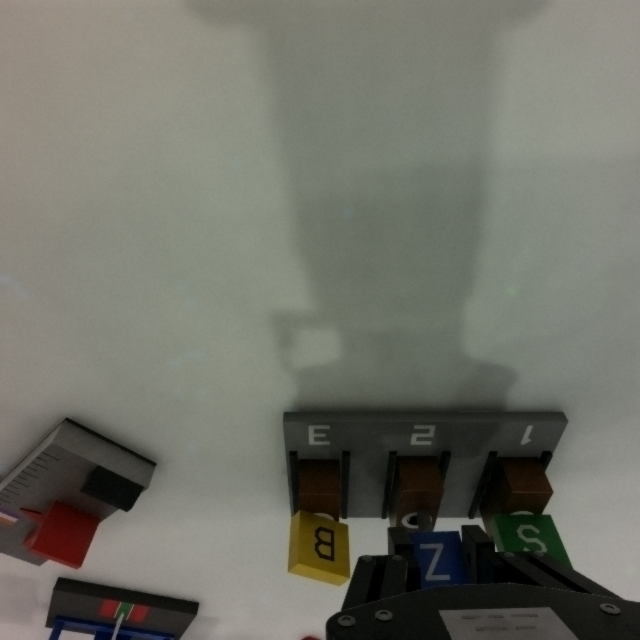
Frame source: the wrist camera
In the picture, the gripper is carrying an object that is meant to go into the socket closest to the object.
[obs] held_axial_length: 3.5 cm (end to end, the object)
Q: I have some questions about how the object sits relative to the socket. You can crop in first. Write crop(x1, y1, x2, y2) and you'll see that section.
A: crop(350, 460, 470, 580)
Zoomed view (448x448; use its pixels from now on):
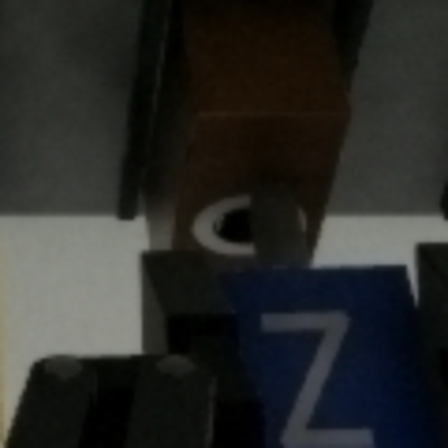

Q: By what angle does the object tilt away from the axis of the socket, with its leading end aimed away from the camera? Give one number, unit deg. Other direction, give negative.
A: -5

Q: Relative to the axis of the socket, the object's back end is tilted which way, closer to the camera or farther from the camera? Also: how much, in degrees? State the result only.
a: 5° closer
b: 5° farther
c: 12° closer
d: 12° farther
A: b

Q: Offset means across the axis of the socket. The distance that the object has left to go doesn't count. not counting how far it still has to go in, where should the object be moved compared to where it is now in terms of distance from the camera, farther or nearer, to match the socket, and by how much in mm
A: farther, 9.2 mm

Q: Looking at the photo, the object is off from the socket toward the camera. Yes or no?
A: Yes

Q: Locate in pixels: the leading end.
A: x=268, y=190

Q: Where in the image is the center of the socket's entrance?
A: x=249, y=225

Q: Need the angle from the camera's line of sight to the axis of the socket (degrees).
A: 61

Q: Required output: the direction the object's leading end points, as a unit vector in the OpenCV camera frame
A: [-0.02, -0.66, 0.75]

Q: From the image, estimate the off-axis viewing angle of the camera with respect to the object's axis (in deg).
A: 65

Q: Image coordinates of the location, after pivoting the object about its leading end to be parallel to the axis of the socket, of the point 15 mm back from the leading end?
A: x=292, y=314

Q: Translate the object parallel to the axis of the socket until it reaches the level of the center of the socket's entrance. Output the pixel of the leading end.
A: x=267, y=183

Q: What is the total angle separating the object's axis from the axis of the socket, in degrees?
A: 5

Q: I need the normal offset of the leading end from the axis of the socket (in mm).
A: 9.7
